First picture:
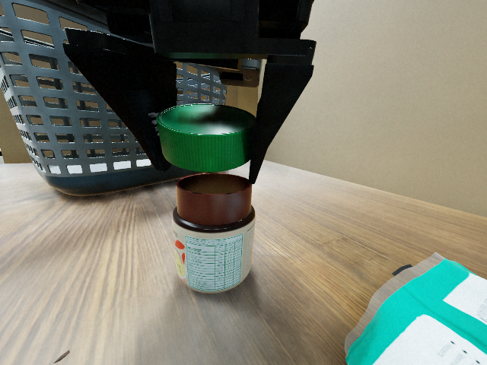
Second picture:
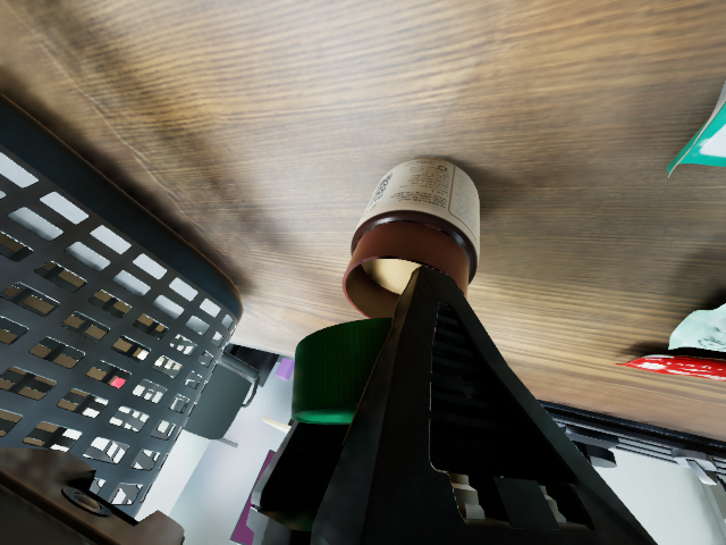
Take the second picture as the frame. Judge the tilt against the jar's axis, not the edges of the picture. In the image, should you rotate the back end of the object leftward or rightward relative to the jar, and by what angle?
Leftward, 20°
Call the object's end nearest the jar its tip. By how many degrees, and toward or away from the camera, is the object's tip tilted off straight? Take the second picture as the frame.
4 degrees, toward the camera.
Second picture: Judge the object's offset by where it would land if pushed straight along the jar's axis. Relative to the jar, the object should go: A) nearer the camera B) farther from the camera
A
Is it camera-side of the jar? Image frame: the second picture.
No.
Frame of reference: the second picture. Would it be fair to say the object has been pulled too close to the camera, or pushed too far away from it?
pushed
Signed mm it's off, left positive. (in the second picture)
4.3 mm
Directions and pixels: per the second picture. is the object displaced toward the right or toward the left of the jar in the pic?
toward the left
